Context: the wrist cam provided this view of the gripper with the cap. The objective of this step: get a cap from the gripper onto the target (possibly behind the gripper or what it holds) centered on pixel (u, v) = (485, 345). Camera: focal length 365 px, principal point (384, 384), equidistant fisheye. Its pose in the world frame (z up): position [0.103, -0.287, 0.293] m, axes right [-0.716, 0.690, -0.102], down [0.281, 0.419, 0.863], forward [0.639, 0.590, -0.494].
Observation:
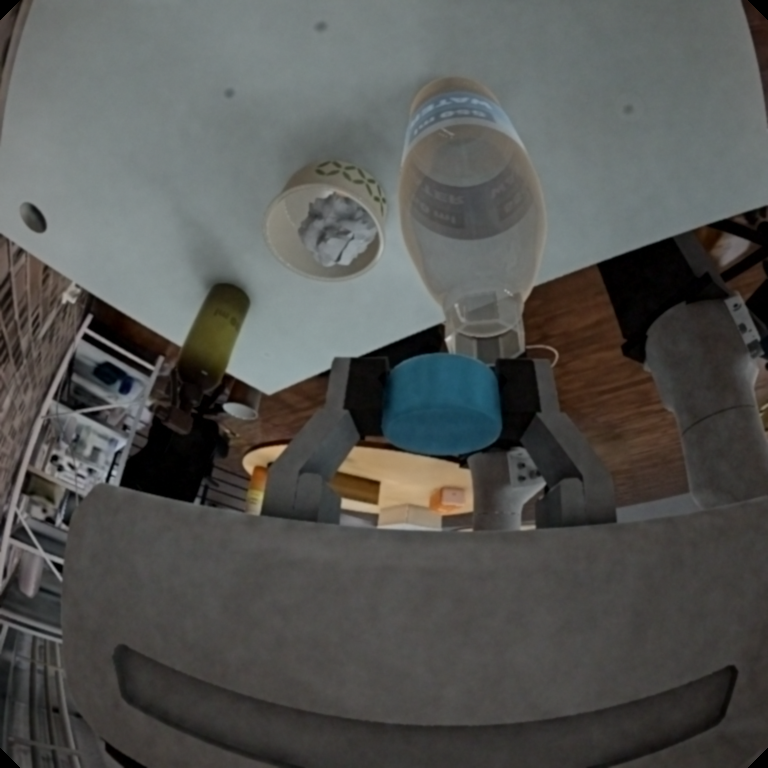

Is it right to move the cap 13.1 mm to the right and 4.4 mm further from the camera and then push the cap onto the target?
Yes. It's already straight, so go ahead.

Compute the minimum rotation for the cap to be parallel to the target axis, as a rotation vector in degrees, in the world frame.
[-1, 3, 0]

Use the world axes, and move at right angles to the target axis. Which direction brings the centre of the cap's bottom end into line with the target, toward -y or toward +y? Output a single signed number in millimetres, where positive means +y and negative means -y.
10.8

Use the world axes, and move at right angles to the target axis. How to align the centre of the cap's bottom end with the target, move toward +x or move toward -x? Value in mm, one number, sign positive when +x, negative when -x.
-8.7
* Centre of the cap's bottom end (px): (441, 385)
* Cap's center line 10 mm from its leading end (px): (441, 417)
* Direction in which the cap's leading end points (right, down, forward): [0.08, -0.85, 0.53]
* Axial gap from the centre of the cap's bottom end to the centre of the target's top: 16.4 mm
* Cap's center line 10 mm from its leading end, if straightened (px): (440, 418)
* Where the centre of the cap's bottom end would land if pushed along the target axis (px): (442, 337)
